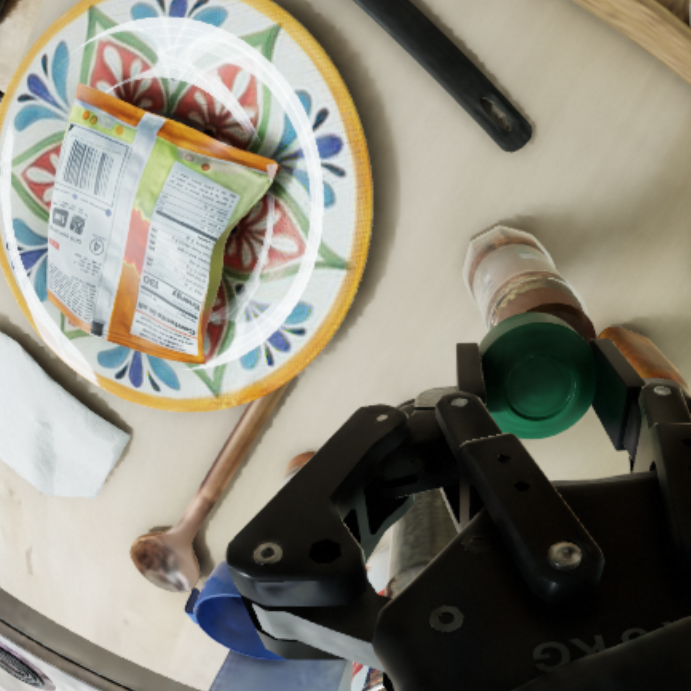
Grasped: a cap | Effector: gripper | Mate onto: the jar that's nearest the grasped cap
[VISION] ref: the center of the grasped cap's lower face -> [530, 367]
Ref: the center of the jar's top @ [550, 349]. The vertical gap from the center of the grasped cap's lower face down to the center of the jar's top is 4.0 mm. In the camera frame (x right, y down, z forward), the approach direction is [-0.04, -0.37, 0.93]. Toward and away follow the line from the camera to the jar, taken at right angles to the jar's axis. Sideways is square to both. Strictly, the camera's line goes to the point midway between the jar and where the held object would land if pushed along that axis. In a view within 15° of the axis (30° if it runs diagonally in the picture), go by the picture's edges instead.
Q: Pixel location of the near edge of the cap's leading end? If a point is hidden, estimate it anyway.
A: [505, 318]

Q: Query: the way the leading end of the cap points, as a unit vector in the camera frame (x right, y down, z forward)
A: [0.01, -0.24, 0.97]

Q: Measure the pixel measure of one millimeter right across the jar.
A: 2.8

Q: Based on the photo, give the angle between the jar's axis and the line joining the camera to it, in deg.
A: 31 degrees

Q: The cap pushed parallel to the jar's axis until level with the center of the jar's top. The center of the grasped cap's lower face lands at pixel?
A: [528, 361]

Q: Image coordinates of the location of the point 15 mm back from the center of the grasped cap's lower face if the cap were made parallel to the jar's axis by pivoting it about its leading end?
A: [539, 388]

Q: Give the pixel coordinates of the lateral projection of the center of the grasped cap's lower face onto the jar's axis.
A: [553, 354]

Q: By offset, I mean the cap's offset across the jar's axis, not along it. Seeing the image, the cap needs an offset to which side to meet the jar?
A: The right

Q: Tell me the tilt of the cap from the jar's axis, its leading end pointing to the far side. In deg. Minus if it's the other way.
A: 8

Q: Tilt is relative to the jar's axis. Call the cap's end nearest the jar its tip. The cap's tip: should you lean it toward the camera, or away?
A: toward
